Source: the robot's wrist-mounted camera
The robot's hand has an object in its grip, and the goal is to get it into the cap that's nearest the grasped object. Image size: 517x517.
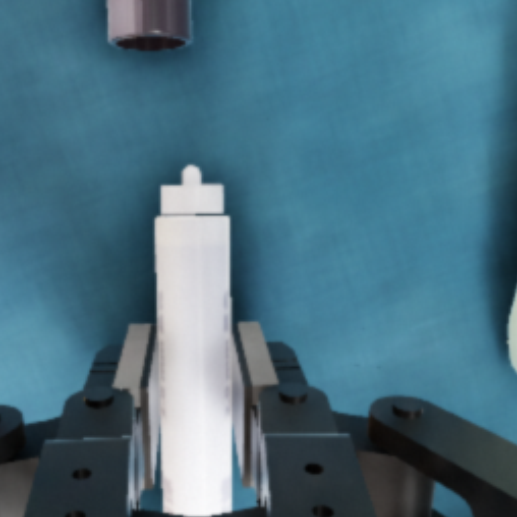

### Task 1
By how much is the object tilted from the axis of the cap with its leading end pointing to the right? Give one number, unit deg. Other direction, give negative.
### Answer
0
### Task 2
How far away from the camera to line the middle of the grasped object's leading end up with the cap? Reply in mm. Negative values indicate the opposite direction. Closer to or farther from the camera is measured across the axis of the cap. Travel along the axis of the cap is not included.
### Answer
+2.0
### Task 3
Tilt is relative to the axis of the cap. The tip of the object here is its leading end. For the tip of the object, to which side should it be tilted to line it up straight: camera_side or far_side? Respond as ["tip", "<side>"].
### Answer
["tip", "camera_side"]
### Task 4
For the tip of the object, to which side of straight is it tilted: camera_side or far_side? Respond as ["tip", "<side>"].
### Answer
["tip", "far_side"]
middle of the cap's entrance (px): [150, 43]
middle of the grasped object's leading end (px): [191, 165]
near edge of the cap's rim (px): [149, 35]
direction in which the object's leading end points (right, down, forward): [-0.02, -0.98, -0.17]
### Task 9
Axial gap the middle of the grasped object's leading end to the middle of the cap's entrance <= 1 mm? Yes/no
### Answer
no
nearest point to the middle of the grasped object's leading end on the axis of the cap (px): [154, 166]
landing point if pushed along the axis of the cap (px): [188, 41]
